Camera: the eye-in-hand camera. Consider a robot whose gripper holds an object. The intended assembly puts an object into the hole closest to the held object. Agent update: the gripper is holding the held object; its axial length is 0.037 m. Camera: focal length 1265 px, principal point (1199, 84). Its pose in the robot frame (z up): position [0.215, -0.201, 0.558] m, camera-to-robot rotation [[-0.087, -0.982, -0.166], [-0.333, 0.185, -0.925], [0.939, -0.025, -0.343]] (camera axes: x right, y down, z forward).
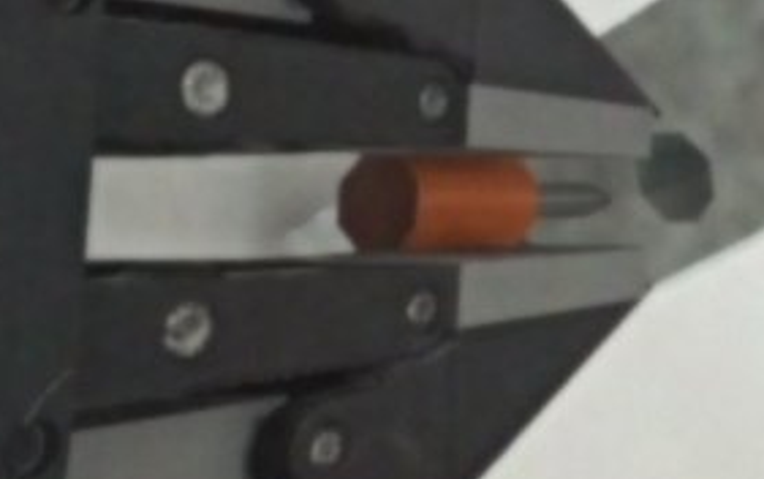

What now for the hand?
Swing the object's tail end 13 degrees toward the bottom of the picture and 8 degrees away from the viewer, pivoting on its leading end. Shift the object 9.4 mm toward the viewer. Then slide it straight in.

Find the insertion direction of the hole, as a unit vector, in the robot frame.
[0.00, -1.00, 0.00]

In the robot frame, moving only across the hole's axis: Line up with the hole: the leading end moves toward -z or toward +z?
+z

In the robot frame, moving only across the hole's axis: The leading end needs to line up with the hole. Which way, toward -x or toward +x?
+x
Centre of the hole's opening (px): (674, 177)
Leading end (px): (607, 199)
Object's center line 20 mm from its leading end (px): (494, 201)
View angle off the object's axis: 41 degrees
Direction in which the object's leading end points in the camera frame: [0.27, 0.07, 0.96]
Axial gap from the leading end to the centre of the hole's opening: 3.8 mm
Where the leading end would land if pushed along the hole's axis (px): (627, 192)
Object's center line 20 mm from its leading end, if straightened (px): (488, 241)
